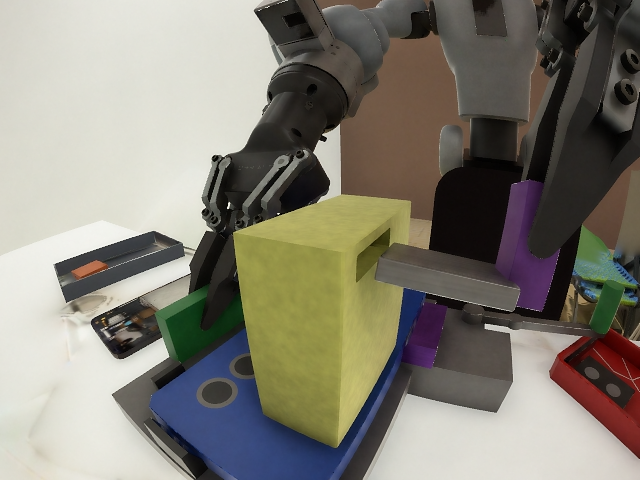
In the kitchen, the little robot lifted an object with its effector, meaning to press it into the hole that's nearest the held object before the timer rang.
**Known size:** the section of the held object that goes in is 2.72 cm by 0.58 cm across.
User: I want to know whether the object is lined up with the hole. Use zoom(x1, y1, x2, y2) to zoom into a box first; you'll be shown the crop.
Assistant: zoom(300, 110, 590, 400)
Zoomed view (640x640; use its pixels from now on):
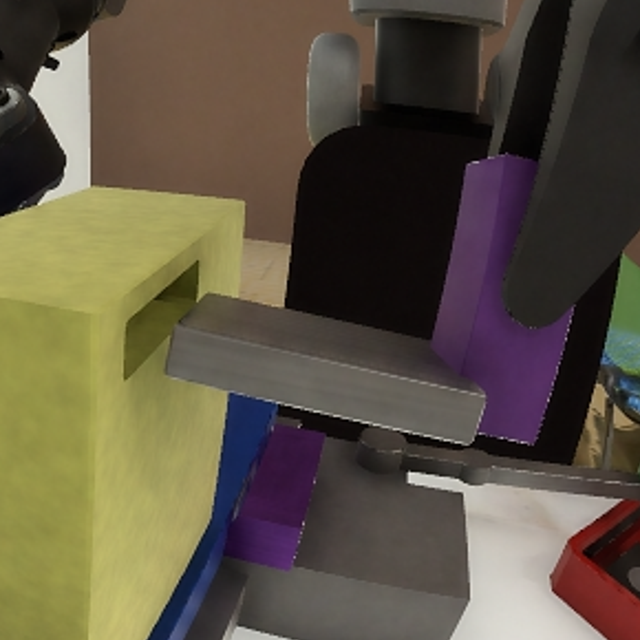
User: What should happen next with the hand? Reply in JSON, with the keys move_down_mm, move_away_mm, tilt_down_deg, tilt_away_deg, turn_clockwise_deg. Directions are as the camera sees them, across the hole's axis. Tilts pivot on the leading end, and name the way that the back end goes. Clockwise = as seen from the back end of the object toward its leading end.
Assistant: {"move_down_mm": -1.4, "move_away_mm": 2.1, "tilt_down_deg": -3, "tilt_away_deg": -8, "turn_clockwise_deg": -11}
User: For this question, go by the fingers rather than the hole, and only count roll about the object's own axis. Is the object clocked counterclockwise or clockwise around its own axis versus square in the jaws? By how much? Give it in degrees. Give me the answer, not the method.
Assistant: counterclockwise, 1°
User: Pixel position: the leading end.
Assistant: (186, 327)
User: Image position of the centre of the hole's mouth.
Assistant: (167, 312)
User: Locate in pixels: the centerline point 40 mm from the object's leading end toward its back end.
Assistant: (493, 395)
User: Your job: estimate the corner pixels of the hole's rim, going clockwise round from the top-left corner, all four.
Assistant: (125, 322), (200, 257), (196, 305), (122, 384)
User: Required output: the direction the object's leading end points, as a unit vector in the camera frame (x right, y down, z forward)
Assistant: [-0.92, -0.21, 0.34]
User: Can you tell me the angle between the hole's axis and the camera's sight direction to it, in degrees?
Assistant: 73°
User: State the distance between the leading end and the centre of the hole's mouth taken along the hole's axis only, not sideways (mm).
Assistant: 3.4 mm
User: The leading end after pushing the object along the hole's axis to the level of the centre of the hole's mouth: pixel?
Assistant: (160, 322)
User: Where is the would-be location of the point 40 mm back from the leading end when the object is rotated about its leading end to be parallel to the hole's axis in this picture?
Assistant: (511, 381)
